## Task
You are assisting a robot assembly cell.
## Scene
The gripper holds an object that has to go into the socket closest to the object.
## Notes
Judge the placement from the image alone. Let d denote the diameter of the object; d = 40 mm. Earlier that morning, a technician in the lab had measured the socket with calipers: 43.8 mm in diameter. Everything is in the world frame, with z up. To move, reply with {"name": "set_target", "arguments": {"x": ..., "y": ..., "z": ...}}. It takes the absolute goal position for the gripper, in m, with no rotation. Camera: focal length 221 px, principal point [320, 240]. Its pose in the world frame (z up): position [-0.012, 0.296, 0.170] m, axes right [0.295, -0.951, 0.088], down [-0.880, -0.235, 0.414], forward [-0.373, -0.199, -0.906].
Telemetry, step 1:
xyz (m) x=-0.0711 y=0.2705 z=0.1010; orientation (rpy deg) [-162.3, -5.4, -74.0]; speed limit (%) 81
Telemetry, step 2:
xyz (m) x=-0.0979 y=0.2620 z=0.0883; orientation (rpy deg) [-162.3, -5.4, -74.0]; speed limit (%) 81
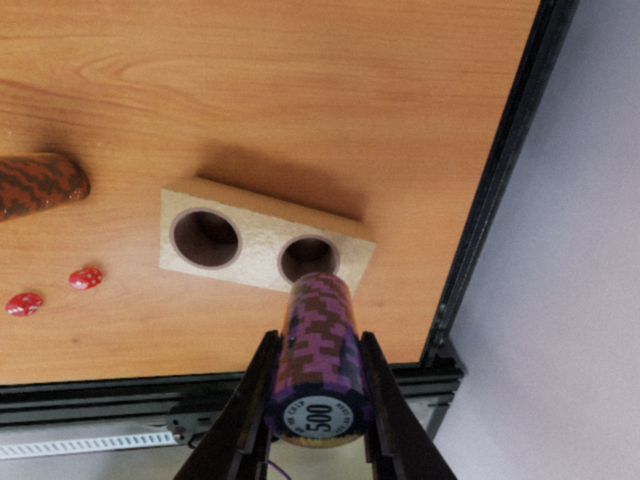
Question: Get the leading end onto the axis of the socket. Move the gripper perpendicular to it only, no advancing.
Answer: {"name": "set_target", "arguments": {"x": -0.0950, "y": 0.2686, "z": 0.0883}}

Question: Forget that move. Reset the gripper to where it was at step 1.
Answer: {"name": "set_target", "arguments": {"x": -0.0711, "y": 0.2705, "z": 0.1010}}

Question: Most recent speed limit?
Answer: 81%
